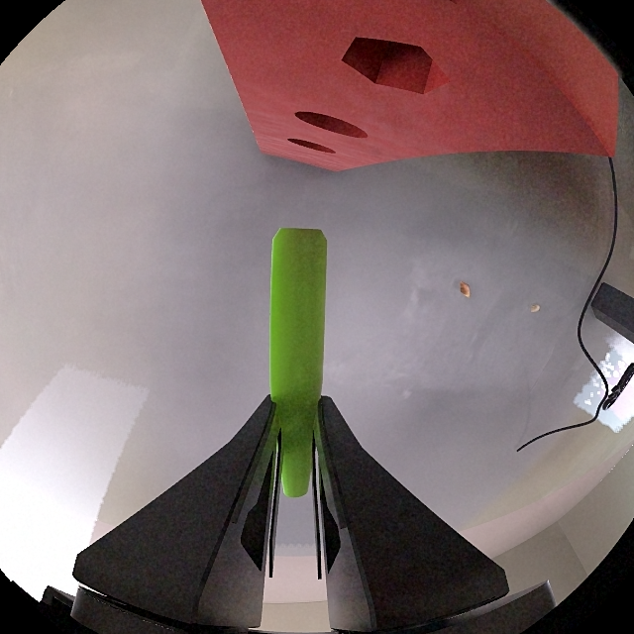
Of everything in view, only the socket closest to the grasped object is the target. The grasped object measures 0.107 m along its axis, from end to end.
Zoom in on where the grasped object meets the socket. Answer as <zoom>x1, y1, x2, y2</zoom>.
<zoom>130, 30, 510, 410</zoom>
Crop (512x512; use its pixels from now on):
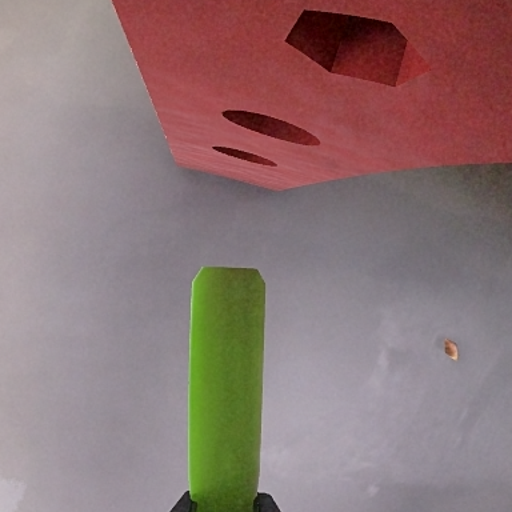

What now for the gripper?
Swing the grasped object's tail end 13 deg left and 8 deg away from the camera, pivoting on its leading end. Move the grasped object 3.4 mm towards the camera. Then push it straight in.

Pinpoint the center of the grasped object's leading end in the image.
[230, 267]

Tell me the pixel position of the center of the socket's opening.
[272, 128]

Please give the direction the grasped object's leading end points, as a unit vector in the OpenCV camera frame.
[0.04, -0.96, -0.29]

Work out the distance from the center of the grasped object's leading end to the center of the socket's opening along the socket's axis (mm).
30.6

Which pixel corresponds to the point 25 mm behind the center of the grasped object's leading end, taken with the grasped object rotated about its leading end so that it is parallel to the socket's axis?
[203, 373]

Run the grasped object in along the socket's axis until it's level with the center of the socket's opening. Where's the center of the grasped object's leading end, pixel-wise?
[269, 131]

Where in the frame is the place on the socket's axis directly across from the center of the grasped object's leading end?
[231, 270]
